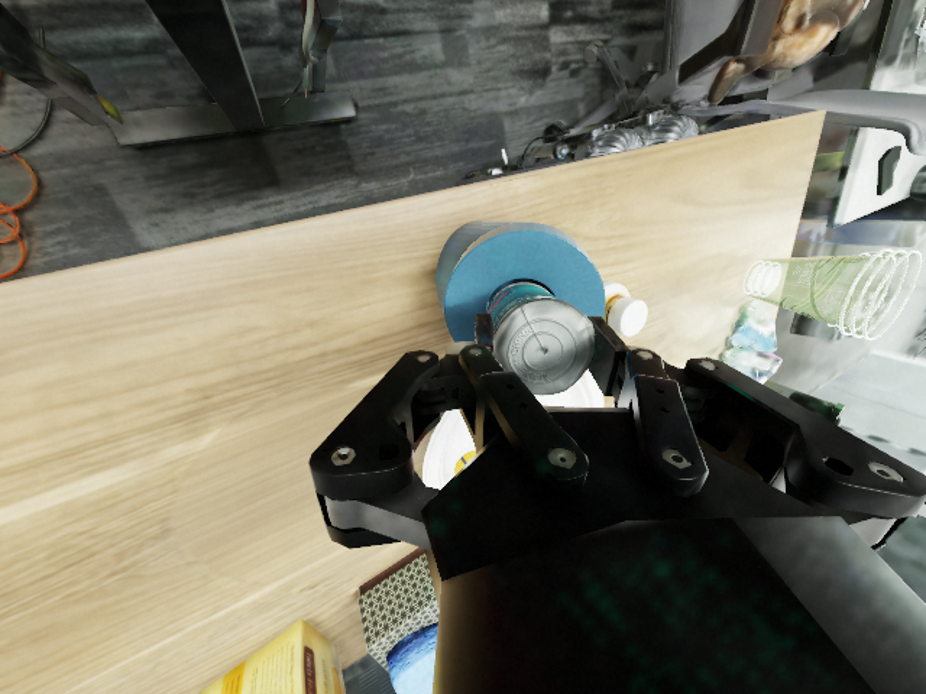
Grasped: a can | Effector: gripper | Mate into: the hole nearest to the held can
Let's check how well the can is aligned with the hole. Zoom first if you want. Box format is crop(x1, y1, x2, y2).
crop(480, 210, 680, 410)
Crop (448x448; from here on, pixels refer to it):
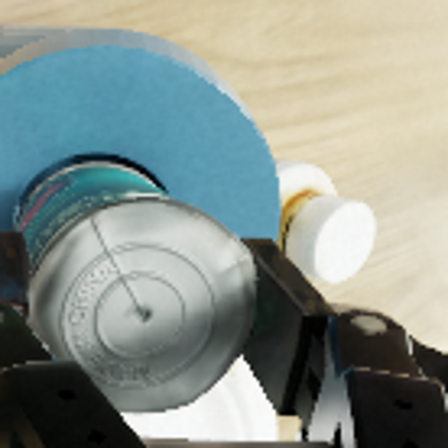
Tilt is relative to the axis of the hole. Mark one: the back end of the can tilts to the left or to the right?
right
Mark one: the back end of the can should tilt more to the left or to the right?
left
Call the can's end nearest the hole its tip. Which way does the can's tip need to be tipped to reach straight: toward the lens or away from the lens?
Toward the lens, by 12.1°.
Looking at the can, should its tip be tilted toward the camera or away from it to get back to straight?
toward
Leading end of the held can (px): [93, 243]
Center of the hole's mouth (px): [92, 229]
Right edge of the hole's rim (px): [176, 226]
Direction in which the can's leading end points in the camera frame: [0.02, -0.30, 0.95]
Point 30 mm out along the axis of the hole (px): [93, 277]
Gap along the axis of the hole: 11.2 mm
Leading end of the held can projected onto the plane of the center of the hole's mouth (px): [93, 226]
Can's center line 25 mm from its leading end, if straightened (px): [94, 286]
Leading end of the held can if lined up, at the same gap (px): [93, 246]
